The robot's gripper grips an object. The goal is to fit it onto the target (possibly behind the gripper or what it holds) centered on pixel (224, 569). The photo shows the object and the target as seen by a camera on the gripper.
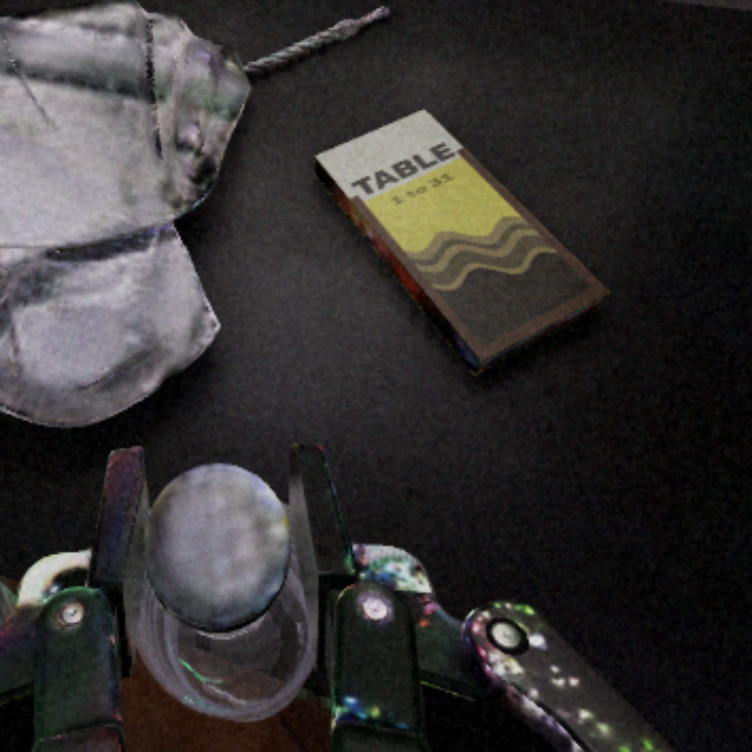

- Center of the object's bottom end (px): (217, 547)
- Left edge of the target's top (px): (155, 571)
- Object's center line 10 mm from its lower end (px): (216, 544)
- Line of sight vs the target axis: 11 degrees
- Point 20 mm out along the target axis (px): (219, 553)
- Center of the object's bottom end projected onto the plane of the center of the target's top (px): (227, 582)
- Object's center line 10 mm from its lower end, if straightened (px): (213, 537)
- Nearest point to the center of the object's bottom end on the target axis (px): (213, 533)

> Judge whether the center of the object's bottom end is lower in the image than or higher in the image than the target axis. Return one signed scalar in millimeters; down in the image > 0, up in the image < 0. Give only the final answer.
3.1

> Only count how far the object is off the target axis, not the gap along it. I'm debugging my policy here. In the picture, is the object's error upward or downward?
Downward

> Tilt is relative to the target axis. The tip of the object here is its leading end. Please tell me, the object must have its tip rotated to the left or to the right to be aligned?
To the right.

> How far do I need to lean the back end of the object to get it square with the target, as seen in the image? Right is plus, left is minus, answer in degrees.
-3°

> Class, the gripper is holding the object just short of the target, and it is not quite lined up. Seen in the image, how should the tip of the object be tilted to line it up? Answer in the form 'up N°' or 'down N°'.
down 8°

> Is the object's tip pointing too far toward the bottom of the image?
No
